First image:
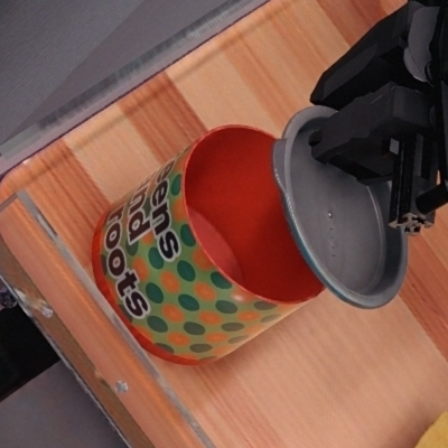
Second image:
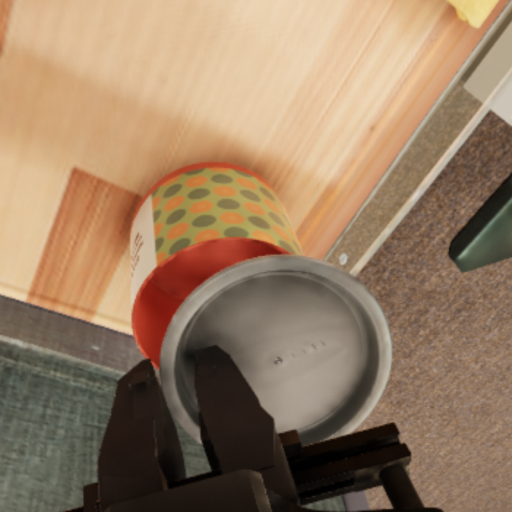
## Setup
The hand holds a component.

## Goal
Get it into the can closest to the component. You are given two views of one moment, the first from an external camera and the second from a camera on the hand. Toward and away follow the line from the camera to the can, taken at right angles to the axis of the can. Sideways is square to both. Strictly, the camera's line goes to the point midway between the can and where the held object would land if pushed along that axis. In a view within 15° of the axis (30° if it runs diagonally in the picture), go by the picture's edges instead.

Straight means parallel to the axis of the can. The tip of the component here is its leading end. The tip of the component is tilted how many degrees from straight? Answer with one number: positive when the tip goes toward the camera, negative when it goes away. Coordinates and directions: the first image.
+11°
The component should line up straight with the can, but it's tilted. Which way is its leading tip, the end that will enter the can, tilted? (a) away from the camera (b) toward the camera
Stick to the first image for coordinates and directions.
b
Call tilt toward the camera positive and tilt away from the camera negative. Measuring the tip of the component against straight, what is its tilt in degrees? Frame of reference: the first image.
+11°
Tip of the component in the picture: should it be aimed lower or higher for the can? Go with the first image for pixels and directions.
lower
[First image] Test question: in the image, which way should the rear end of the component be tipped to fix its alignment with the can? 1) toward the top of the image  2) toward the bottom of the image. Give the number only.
1
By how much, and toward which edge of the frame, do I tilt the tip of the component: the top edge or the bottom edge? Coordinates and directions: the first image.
12° toward the bottom edge
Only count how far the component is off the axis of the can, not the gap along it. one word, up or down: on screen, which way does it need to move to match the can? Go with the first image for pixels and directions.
up
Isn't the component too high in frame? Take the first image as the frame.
No
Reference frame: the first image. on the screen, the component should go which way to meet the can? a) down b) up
b
